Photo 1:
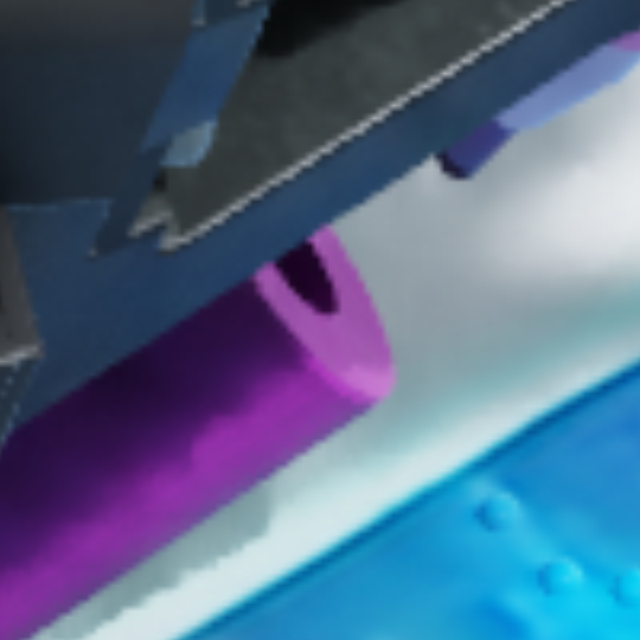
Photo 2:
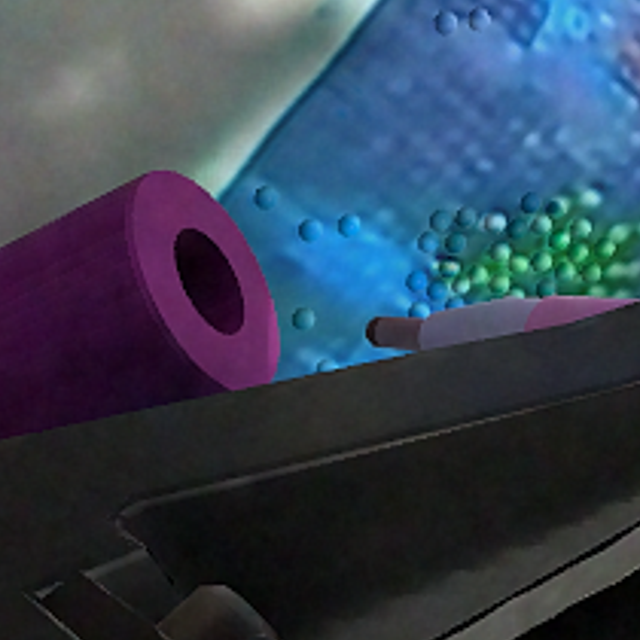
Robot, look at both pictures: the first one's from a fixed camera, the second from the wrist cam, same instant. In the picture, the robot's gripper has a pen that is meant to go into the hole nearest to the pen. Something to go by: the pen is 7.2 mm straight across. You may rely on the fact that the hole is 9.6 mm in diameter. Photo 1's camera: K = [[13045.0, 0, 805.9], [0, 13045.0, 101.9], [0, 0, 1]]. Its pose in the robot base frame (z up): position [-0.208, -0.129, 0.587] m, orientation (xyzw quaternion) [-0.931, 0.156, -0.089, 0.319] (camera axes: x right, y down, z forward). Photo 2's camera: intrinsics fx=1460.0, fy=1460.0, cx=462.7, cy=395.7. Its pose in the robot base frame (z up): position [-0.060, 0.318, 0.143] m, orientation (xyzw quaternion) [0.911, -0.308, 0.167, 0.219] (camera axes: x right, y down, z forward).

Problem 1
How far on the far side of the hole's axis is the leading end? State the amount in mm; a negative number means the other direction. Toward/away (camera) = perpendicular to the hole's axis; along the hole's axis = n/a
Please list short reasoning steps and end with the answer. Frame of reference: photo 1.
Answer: Photo 1: leading end at (452, 163), hole at (284, 241)
Photo 2: leading end at (373, 331), hole at (210, 281)
Let g be the gap along the axis, d the offset away from photo 1's camera, and s the offset downward in photo 1
s ≈ 1.6 mm
In photo 1 it looks 9.8 mm out along the axis: 0.97 g + 0.26 d = 9.8
In photo 2 it looks 9.0 mm across the axis (down is positive): -0.86 d + 0.51 s = 9.0
Solving: g = 12.7 mm, d = -9.5 mm
Answer: -9.5
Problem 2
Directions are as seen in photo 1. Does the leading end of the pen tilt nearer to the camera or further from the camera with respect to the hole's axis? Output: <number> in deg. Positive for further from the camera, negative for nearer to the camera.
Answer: 29
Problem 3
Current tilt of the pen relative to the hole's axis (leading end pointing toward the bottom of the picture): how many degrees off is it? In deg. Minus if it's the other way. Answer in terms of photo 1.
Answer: 9
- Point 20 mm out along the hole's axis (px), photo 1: (581, 40)
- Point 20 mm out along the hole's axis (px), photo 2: (417, 183)
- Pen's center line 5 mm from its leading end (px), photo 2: (423, 335)
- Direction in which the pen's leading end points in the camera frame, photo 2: [-0.80, -0.08, 0.59]
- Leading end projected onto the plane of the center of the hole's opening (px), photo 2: (242, 388)
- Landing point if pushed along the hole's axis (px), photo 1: (262, 292)
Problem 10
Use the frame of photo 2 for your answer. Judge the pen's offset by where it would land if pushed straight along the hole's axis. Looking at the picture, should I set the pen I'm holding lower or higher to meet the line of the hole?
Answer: higher
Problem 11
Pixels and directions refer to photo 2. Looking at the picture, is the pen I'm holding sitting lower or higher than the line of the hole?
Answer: lower
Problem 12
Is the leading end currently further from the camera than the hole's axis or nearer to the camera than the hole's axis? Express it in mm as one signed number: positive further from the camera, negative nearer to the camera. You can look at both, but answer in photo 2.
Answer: -3.1
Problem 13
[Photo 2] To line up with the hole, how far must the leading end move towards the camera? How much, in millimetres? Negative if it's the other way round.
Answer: -3.1
